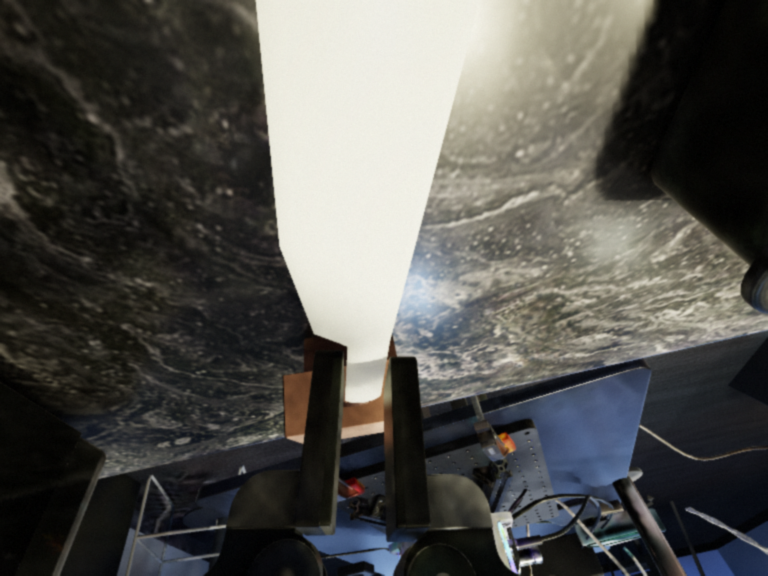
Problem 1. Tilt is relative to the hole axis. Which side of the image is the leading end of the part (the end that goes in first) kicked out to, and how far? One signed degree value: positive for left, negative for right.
3°
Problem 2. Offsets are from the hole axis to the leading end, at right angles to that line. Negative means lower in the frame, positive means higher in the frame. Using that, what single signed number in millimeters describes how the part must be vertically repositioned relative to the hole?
+1.5 mm
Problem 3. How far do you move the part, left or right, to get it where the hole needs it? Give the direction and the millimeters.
4.9 mm left
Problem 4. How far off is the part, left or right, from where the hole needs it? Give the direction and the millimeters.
4.9 mm right
